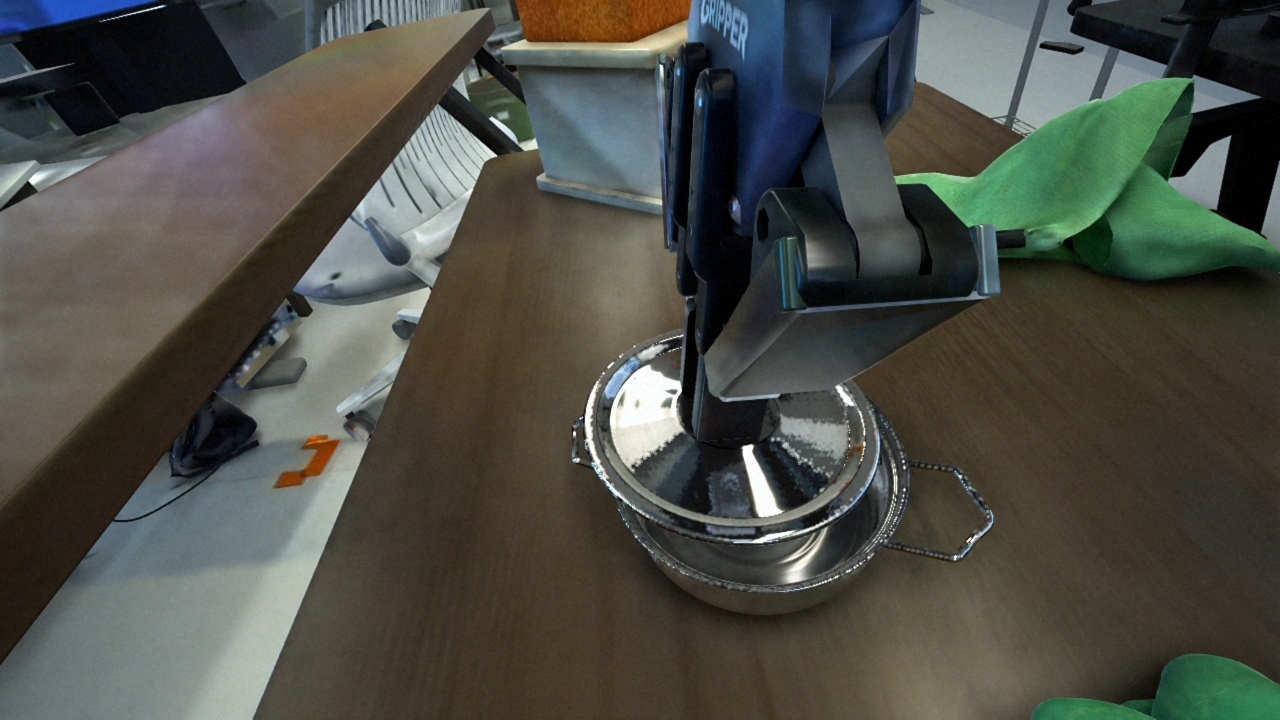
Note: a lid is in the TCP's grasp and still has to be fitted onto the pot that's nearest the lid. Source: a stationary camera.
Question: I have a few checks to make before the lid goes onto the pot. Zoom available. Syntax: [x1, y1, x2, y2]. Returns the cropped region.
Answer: [500, 60, 1160, 720]
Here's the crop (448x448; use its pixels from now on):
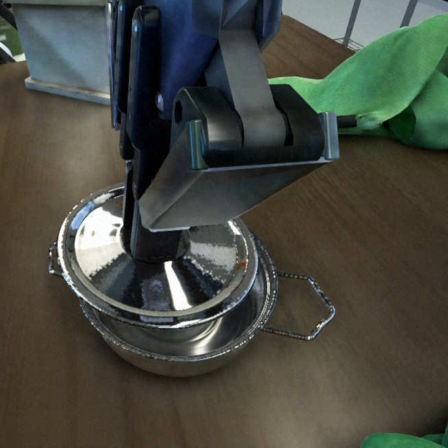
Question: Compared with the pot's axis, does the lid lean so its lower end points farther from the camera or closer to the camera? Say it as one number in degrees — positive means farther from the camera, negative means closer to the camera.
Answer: -1
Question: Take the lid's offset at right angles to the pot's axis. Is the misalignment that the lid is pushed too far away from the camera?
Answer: Yes
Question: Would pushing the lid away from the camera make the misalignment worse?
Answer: Yes
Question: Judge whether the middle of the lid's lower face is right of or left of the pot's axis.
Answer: Left
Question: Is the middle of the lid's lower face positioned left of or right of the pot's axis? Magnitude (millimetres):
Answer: 7.8 mm left
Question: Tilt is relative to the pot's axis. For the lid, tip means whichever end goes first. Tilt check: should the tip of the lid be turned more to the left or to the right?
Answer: right
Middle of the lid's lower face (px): (153,242)
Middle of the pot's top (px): (170,266)
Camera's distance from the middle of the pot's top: 19.4 cm
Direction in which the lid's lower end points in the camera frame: [0.03, 0.76, 0.65]
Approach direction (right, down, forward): [0.15, 0.75, 0.65]
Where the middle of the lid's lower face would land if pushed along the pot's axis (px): (154,256)
